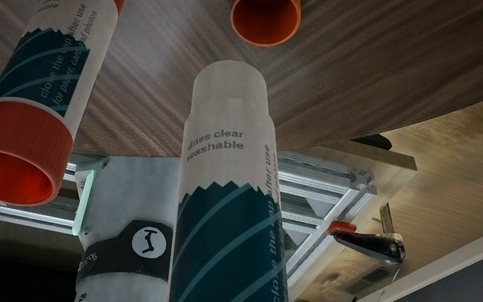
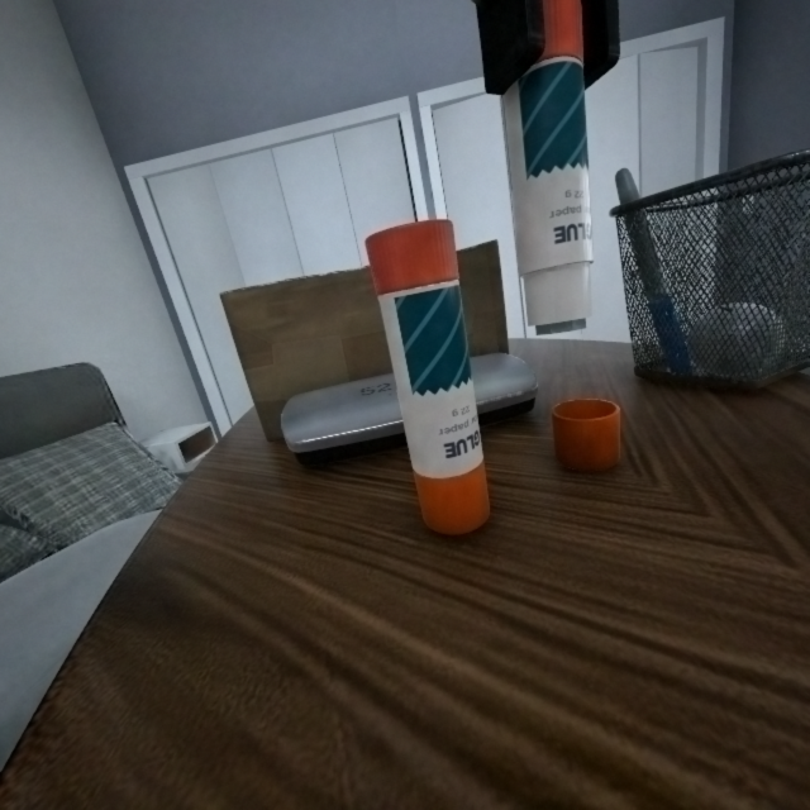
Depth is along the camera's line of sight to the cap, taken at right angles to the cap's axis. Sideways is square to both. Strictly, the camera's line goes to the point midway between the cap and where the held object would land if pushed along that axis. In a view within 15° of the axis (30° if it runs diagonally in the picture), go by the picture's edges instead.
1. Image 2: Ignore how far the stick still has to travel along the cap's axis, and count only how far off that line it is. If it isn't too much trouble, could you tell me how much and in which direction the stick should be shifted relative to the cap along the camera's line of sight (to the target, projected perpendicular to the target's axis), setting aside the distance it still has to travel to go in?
7.3 mm away from the camera

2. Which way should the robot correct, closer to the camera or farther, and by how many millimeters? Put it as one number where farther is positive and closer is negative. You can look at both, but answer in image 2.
+7.3 mm

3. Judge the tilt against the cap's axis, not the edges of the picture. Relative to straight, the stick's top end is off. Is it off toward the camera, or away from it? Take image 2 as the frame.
away

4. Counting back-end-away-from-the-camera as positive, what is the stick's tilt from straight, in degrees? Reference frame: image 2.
6 degrees

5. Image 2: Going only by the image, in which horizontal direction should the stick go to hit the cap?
Rightward

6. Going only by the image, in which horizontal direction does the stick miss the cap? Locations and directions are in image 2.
Leftward

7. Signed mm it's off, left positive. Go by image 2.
7.4 mm
